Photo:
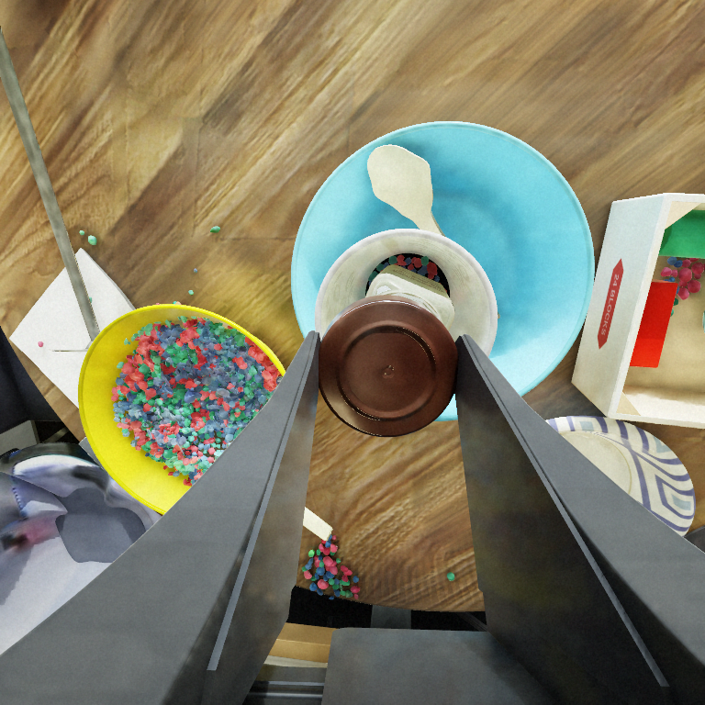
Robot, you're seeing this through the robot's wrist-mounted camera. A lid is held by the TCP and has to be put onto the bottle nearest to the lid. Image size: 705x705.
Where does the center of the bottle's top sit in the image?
x=397, y=342

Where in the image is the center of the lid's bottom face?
x=385, y=361

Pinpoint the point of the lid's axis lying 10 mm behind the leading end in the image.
x=387, y=370

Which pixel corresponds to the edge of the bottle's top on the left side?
x=351, y=340

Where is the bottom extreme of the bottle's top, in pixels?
x=396, y=386

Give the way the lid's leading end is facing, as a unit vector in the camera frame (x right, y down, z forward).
[0.01, -0.25, 0.97]

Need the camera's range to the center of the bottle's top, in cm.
16.9 cm

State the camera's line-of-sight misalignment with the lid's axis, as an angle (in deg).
16

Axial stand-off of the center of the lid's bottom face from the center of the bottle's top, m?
Hard to tell when looking along the axis: roughly 0.0200 to 0.0380 m. A side view would help.

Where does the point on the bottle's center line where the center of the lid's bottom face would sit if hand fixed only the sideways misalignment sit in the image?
x=393, y=368

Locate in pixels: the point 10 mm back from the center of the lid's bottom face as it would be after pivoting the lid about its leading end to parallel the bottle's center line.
x=382, y=371

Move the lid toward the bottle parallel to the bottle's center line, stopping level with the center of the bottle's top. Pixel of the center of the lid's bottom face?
x=391, y=337

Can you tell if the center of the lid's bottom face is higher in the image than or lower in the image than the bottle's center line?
higher

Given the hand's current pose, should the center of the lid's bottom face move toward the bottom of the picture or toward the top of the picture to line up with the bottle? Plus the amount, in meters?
0.0022 m down

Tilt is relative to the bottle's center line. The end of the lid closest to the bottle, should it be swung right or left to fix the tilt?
It should be swung right.

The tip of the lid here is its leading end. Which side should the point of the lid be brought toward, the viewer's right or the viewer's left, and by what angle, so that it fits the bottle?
The viewer's right, 8°

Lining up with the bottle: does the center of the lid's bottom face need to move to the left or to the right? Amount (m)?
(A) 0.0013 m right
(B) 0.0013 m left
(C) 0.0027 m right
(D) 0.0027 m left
C
